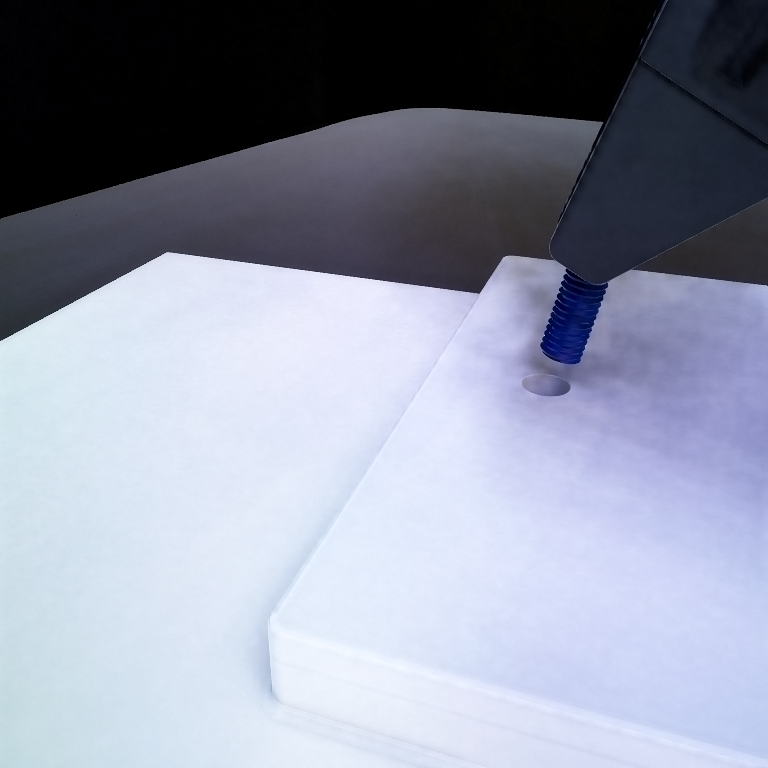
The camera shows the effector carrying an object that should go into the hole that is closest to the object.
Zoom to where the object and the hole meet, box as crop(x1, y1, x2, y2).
crop(440, 230, 650, 440)
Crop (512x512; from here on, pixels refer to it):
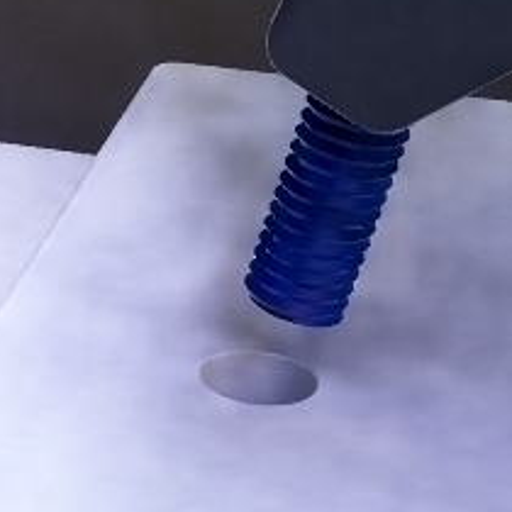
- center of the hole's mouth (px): [258, 376]
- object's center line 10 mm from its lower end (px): [333, 186]
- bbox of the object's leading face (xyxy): [241, 276, 343, 328]
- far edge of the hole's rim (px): [262, 350]
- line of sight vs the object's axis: 66°
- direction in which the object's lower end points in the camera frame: [-0.19, 0.84, 0.50]
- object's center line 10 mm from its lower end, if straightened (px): [308, 181]
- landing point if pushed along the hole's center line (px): [283, 366]

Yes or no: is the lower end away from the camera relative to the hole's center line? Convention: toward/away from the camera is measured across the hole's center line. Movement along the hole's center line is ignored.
yes

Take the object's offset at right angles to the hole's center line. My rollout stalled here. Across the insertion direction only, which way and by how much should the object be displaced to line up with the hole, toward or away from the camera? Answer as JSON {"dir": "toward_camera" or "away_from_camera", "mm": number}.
{"dir": "toward_camera", "mm": 2}

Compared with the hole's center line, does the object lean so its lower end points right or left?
left

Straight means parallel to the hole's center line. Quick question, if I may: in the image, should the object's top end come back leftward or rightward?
It should come back 11° leftward.

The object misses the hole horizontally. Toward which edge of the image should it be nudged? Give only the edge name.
left
